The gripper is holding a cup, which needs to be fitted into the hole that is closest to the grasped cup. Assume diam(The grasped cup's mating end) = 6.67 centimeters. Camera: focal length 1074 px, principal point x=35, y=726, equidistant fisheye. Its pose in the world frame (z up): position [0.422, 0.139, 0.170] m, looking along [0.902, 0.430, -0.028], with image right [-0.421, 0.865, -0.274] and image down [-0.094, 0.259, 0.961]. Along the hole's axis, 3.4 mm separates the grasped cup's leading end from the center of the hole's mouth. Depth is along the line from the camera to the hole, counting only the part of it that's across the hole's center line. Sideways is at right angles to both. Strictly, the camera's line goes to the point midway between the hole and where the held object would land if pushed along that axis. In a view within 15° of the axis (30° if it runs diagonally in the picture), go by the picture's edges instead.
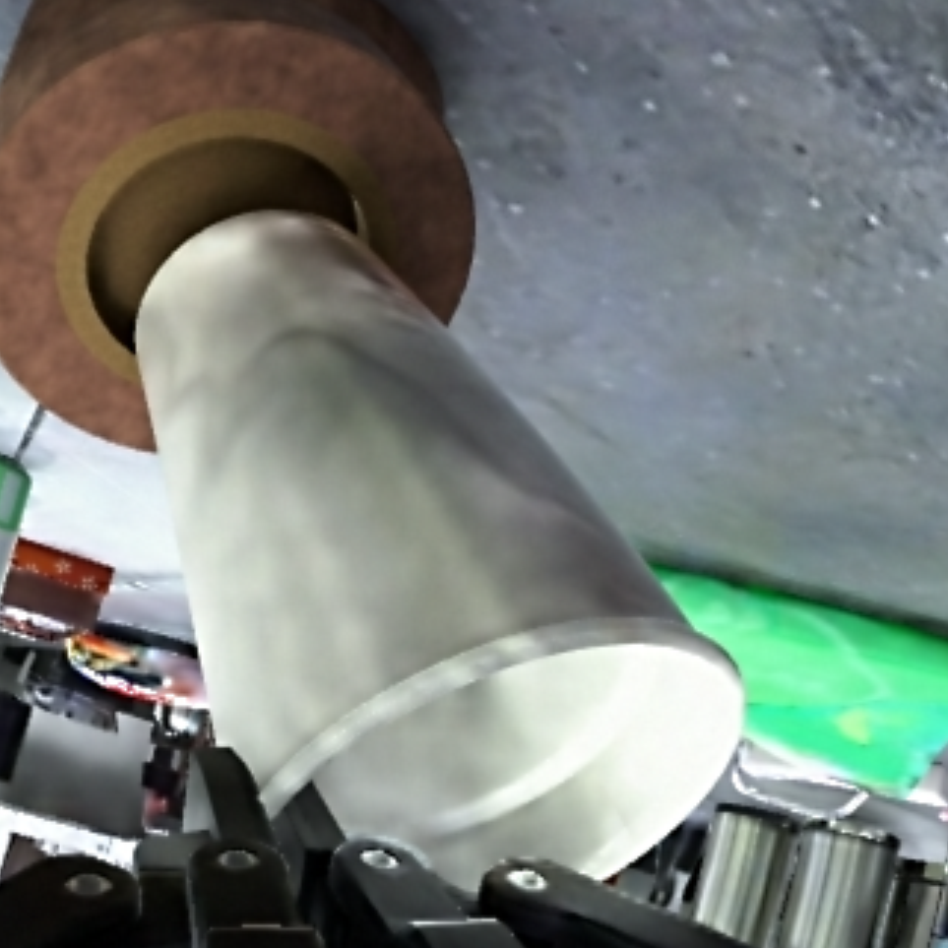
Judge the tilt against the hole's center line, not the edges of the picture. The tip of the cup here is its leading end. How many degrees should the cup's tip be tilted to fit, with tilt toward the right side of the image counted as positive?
5°

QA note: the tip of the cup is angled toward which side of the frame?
Left

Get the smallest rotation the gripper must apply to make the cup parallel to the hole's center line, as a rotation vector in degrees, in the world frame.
[2, 4, 2]

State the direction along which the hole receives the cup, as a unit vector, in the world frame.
[0.61, 0.00, -0.79]

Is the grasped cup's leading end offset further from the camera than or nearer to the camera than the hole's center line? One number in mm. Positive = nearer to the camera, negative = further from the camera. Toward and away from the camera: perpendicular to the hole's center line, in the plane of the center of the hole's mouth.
-16.8

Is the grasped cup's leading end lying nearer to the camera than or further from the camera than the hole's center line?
further
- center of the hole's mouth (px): x=230, y=265
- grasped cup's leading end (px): x=262, y=322
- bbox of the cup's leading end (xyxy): [135, 207, 382, 424]
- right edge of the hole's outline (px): x=365, y=223
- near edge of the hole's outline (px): x=183, y=145
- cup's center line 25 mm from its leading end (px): x=292, y=377
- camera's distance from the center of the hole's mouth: 26.8 cm
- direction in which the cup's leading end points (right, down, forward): [-0.13, -0.79, 0.61]
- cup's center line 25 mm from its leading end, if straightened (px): x=283, y=381
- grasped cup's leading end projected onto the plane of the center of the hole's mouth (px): x=259, y=314
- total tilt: 5°
